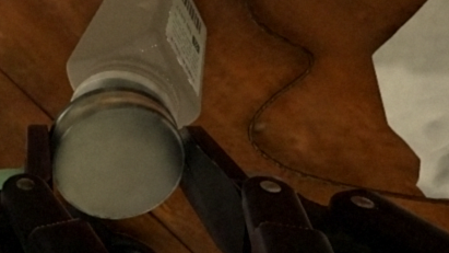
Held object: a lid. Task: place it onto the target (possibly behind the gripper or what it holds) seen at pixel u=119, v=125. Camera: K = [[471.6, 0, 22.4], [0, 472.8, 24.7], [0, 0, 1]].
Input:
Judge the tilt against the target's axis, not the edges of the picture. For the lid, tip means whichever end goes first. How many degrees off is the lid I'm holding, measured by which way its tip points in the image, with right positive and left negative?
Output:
-19°
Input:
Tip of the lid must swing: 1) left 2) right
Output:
2
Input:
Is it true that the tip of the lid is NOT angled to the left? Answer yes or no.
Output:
no
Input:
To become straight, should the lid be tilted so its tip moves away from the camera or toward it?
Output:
It should be tilted so its tip moves toward the camera.
